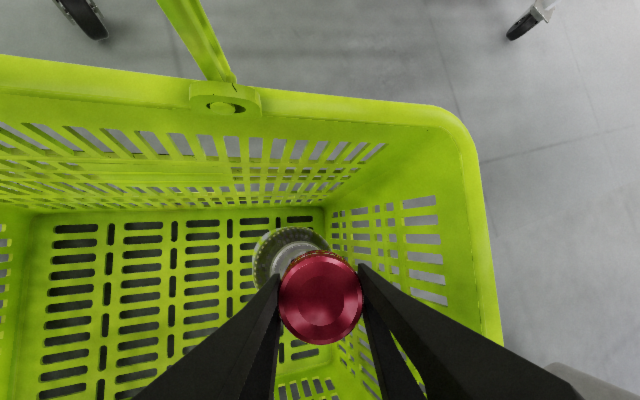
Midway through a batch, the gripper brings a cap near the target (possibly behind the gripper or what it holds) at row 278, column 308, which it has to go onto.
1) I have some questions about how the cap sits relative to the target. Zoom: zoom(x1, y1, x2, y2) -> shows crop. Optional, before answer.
zoom(260, 220, 410, 370)
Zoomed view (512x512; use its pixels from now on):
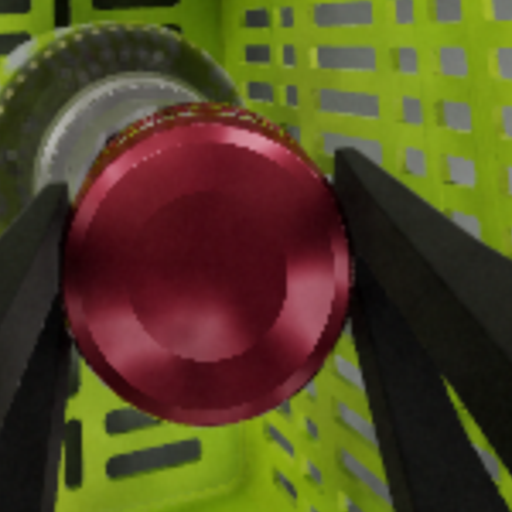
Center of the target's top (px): (165, 198)
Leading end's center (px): (202, 232)
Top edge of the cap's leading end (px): (202, 100)
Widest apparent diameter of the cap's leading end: 269 px
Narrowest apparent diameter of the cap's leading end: 256 px
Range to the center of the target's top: 14.5 cm
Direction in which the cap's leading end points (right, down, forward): [-0.04, 0.12, 0.99]
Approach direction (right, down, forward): [-0.29, 0.13, 0.95]
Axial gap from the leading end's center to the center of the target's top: 23.3 mm
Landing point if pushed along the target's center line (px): (165, 201)
